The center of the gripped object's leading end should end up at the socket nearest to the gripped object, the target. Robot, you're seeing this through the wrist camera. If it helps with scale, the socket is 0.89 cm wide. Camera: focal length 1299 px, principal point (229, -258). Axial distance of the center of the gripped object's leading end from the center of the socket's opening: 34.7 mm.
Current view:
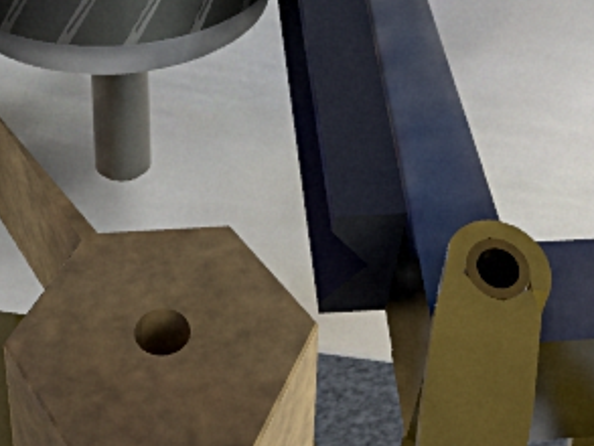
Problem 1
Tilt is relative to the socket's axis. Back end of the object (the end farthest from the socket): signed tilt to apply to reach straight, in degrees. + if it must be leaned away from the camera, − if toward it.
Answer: -7.5°

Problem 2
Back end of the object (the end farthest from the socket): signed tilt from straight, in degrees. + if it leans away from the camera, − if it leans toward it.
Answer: 7.5°

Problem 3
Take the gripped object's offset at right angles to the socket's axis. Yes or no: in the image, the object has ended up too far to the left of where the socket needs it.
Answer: Yes

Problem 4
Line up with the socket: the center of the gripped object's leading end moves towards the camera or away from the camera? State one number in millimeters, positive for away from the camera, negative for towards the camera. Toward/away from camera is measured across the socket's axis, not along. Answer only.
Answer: 0.3

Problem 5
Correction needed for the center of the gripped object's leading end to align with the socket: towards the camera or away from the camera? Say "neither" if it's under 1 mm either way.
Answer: neither
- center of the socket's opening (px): (162, 331)
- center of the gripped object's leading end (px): (123, 166)
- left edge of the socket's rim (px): (134, 333)
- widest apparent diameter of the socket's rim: 57 px
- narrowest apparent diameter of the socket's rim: 47 px
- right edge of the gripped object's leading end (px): (151, 165)
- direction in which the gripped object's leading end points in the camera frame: [0.01, 0.95, 0.30]
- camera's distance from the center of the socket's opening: 22.5 cm
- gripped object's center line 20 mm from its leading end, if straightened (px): (119, 56)
